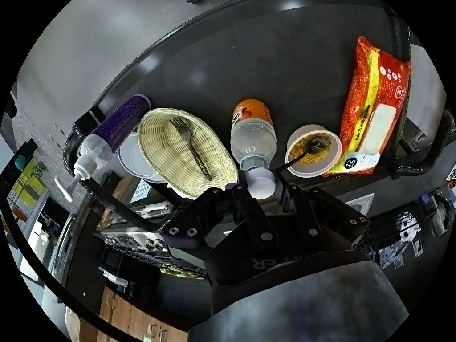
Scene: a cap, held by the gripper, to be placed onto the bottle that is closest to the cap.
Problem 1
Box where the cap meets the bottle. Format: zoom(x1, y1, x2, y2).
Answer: zoom(200, 110, 300, 210)
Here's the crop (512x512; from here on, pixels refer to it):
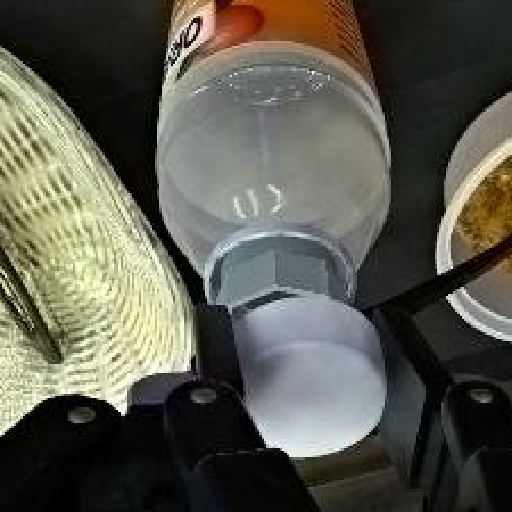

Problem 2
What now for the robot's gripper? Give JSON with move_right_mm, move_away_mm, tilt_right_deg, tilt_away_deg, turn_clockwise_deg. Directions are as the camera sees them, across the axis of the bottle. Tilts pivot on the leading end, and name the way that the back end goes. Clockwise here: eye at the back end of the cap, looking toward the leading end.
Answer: {"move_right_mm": -3.3, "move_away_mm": -4.1, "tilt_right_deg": -1, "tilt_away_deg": 5, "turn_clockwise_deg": 0}

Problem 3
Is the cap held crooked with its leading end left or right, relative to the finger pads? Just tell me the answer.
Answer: Right
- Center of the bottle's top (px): (283, 334)
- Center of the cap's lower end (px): (300, 357)
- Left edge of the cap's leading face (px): (219, 364)
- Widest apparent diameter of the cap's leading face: 162 px
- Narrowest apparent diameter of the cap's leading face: 115 px
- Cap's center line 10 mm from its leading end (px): (303, 393)
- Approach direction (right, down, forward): [0.07, -0.73, 0.68]
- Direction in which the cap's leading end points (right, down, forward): [0.07, -0.66, 0.74]
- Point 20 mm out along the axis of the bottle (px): (287, 412)
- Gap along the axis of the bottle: 3 mm
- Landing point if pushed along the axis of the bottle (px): (299, 346)
